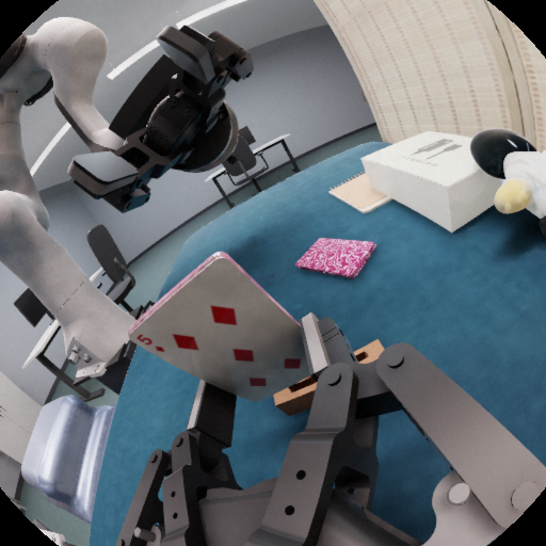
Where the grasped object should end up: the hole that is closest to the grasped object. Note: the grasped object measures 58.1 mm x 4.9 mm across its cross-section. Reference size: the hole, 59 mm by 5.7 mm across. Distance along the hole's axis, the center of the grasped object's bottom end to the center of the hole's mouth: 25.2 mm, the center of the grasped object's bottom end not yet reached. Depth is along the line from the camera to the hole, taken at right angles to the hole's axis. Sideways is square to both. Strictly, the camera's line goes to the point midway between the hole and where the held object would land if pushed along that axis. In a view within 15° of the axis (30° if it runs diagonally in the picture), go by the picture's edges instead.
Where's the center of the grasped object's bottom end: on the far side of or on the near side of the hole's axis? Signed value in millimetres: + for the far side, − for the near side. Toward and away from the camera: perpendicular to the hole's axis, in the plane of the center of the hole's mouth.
-5.3
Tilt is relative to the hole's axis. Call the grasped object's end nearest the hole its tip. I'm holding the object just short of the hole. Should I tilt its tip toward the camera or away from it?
Toward the camera.
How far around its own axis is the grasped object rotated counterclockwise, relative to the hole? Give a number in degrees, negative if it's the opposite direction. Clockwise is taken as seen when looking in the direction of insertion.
0
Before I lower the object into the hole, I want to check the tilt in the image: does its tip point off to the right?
Yes
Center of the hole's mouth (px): (327, 373)
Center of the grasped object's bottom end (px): (292, 381)
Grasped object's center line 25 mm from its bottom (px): (266, 366)
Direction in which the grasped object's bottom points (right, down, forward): [0.57, 0.61, 0.55]
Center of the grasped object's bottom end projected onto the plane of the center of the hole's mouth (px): (308, 397)
